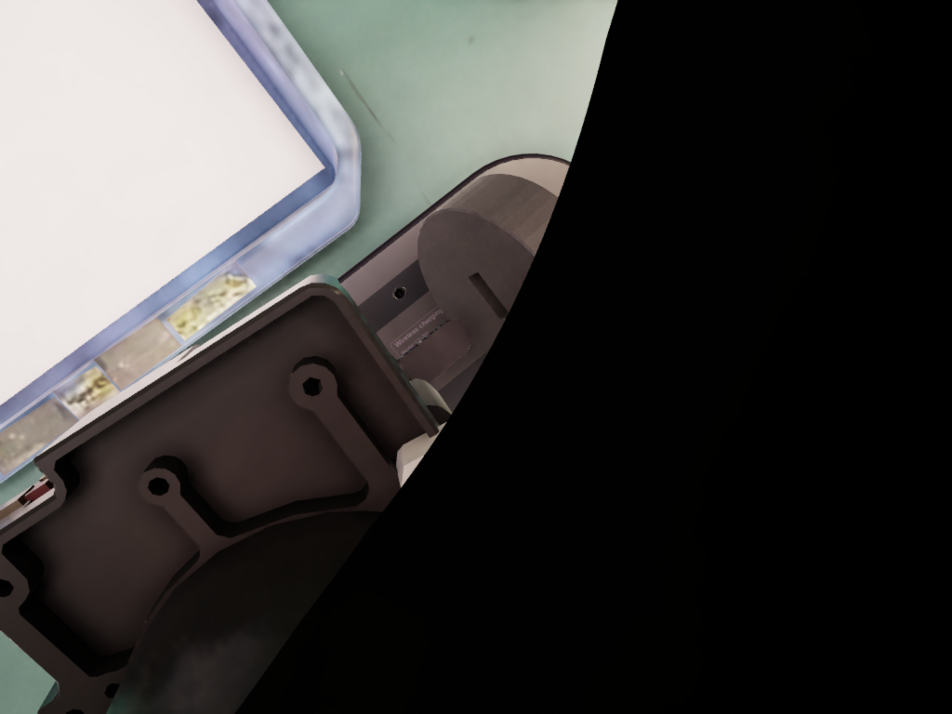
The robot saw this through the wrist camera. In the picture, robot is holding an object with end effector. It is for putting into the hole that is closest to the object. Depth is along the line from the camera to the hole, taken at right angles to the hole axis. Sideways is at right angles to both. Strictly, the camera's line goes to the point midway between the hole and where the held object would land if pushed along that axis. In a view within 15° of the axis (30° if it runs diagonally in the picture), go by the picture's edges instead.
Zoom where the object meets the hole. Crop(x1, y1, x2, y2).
crop(380, 230, 540, 390)
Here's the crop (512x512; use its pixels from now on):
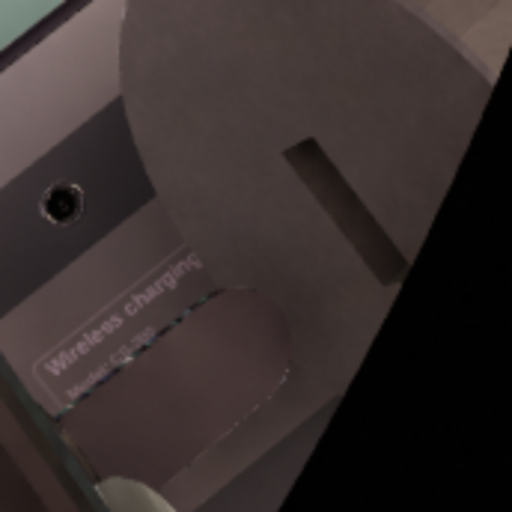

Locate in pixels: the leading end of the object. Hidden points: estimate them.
(279, 312)

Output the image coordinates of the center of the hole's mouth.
(349, 213)

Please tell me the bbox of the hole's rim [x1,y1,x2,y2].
[280, 136, 417, 287]

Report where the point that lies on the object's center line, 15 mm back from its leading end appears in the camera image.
(174, 398)

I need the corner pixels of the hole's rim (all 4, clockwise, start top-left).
(280, 152), (312, 136), (417, 275), (384, 287)

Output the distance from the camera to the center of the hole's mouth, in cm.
20.0 cm

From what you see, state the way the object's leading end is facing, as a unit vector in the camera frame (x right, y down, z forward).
[0.70, -0.60, 0.39]

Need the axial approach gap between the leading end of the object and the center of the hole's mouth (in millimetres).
7

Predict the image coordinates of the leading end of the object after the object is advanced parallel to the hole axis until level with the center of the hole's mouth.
(322, 271)

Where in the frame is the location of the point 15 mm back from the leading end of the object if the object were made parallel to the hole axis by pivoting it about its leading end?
(185, 402)

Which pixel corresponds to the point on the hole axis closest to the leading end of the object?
(304, 255)

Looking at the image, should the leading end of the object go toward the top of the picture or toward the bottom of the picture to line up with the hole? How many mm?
2 mm up

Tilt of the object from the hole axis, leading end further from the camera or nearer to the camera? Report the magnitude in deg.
5 deg nearer

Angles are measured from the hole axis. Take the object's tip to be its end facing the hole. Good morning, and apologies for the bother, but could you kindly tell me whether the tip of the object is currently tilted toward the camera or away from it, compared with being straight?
Toward

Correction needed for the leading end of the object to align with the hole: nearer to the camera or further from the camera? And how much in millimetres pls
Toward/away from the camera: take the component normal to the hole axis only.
11 mm nearer

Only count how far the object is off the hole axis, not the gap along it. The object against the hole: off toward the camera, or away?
away

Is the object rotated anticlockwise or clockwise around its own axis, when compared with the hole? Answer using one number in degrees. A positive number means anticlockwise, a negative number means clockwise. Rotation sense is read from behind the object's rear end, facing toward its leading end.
-8
